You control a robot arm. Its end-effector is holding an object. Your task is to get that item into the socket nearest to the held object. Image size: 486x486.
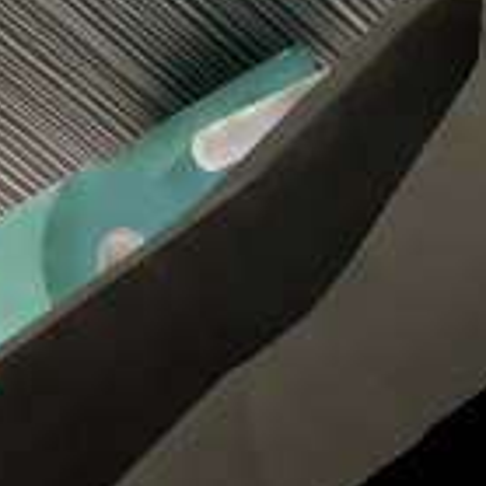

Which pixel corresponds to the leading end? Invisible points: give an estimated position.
(207, 149)
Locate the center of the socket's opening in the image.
(126, 262)
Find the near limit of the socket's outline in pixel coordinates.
(106, 272)
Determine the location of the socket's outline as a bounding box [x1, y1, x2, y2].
[104, 233, 147, 291]
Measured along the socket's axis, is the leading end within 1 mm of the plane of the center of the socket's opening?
no
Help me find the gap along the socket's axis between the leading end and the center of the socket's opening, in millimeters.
10.2
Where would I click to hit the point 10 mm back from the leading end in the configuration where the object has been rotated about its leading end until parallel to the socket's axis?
(273, 113)
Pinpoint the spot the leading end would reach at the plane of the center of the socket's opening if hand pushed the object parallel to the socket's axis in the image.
(145, 183)
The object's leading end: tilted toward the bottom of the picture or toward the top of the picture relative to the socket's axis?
up
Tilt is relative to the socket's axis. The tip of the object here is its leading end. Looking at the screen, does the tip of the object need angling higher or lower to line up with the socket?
Lower
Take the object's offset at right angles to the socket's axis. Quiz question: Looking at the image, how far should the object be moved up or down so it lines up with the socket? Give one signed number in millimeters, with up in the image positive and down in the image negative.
-6.0 mm
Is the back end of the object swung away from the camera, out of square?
No
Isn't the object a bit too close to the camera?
No
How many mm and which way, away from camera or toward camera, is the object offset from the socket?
6.3 mm away from the camera.
